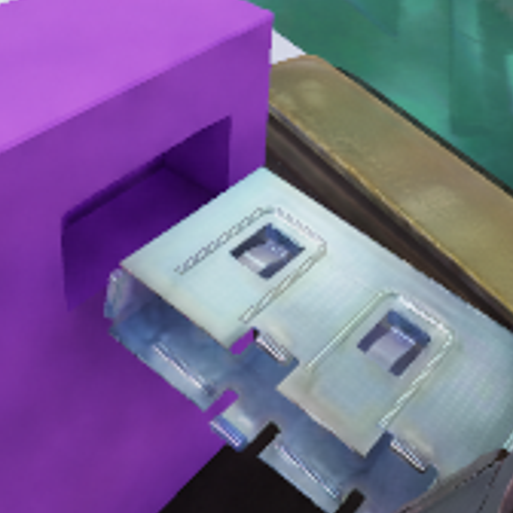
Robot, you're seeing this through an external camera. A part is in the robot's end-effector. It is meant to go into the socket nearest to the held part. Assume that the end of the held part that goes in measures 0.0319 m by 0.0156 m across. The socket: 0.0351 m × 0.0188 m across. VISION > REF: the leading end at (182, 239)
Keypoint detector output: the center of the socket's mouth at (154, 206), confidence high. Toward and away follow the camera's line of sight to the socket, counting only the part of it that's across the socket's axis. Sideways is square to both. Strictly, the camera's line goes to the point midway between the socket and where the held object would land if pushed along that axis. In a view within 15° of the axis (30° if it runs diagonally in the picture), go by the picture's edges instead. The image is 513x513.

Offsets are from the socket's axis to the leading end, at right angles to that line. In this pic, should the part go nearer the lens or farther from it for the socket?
Nearer
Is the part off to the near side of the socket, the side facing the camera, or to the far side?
far
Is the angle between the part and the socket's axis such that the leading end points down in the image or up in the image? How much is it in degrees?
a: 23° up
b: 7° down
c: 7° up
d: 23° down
c
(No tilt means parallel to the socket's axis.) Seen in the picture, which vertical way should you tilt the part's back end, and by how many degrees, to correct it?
Up, 7°
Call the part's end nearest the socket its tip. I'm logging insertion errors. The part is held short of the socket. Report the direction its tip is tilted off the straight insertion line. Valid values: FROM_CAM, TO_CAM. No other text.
TO_CAM
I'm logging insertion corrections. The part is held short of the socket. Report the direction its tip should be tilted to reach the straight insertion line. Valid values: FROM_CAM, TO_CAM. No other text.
FROM_CAM
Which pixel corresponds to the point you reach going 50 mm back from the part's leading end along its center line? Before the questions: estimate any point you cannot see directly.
(445, 446)
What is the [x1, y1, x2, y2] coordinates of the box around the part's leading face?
[98, 160, 257, 328]
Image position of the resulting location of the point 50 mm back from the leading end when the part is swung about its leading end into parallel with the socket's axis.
(460, 404)
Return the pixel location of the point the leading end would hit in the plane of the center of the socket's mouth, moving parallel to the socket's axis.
(155, 222)
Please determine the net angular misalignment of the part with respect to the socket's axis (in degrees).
11°
